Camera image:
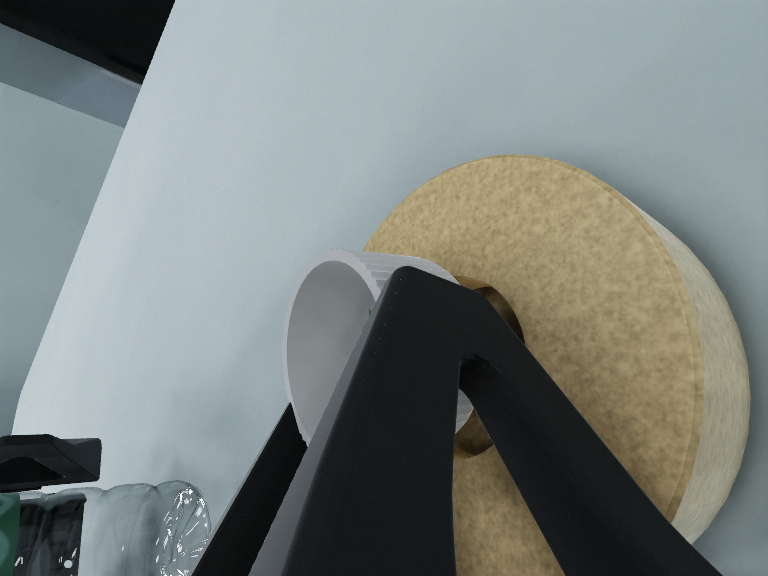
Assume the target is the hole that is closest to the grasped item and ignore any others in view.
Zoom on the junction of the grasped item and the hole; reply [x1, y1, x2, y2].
[270, 190, 640, 560]
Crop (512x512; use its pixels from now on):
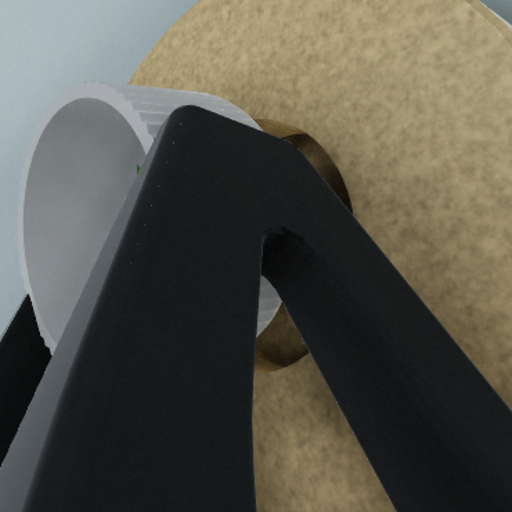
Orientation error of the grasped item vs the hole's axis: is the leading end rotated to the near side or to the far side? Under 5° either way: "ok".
ok
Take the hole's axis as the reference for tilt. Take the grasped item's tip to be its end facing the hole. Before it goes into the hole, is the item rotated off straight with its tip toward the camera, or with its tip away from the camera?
It's rotated with its tip toward the camera.
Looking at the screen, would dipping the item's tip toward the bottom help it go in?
Yes
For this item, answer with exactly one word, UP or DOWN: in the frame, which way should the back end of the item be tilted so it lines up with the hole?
UP
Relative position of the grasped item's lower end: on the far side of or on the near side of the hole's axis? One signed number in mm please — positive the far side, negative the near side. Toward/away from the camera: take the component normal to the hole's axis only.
0
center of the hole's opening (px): (244, 240)
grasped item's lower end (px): (202, 221)
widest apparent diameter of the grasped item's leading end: 259 px
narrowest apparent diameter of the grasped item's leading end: 169 px
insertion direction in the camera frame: [0.75, 0.19, 0.63]
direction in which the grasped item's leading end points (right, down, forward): [0.80, 0.03, 0.60]
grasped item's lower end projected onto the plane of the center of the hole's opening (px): (247, 228)
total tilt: 10°
